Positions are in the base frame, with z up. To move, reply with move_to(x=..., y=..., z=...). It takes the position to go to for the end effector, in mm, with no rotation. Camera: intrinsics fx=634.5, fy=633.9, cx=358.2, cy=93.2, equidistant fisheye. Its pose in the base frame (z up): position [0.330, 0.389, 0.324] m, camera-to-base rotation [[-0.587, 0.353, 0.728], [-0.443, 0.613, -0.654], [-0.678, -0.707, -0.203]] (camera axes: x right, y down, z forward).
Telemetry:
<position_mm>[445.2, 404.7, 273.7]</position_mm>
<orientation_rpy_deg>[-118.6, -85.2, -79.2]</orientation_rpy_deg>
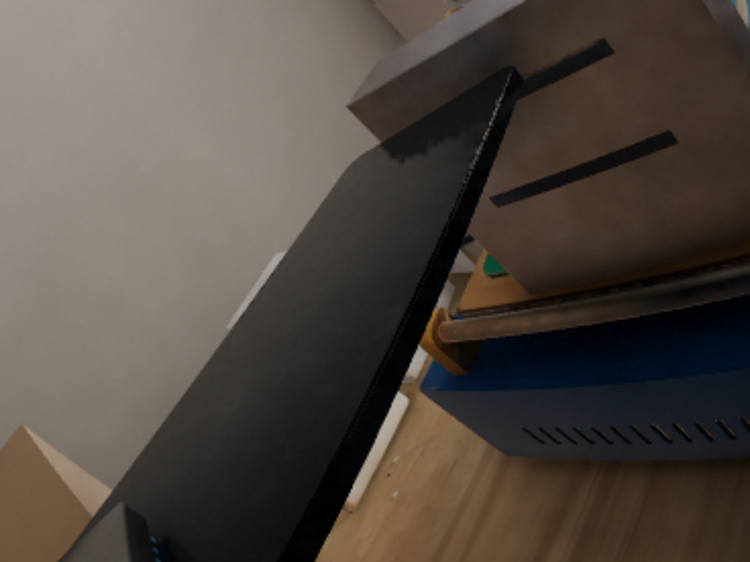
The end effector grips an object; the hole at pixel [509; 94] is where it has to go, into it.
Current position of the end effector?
[445.2, 404.7, 273.7]
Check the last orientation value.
[-118.6, -85.2, -79.2]
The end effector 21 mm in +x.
move_to(x=466.2, y=404.7, z=273.7)
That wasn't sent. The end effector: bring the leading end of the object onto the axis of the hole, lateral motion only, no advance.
move_to(x=421.1, y=404.2, z=265.7)
